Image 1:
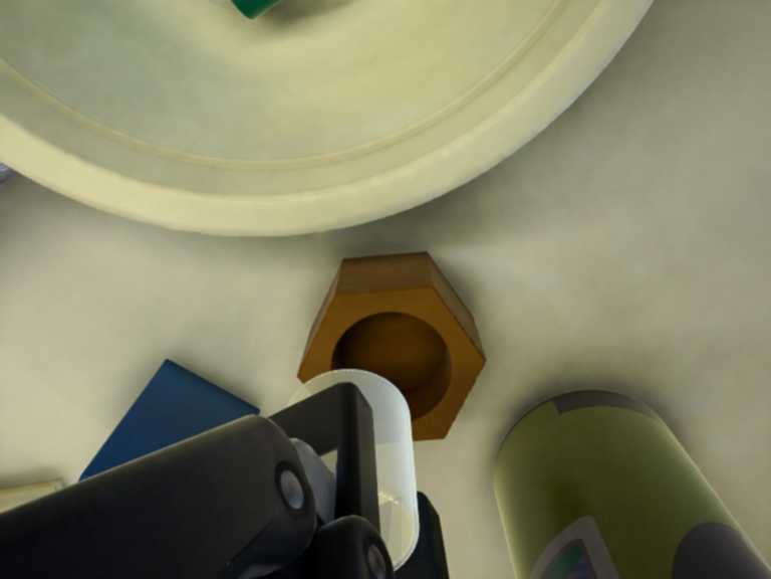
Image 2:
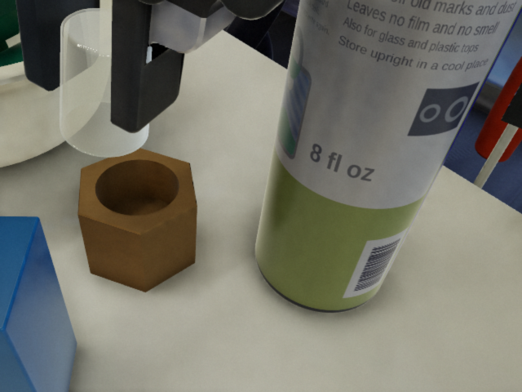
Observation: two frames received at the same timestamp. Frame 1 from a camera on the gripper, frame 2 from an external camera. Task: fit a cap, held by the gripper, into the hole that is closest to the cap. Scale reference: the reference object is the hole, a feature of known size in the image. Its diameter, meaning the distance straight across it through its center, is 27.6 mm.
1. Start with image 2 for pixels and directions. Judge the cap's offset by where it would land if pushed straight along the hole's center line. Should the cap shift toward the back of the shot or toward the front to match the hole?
Toward the back
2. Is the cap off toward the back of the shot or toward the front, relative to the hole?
Toward the front
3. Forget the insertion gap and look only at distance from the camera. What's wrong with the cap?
Too close to the camera.
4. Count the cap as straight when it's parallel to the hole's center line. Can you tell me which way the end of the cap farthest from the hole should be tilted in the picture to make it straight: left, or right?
Left
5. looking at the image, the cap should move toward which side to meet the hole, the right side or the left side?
the right side
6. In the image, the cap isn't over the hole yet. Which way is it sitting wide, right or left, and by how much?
Left, 8 mm
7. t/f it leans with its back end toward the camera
true
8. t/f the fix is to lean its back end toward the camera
false
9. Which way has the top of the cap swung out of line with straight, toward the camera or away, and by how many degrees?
Toward the camera, 6°
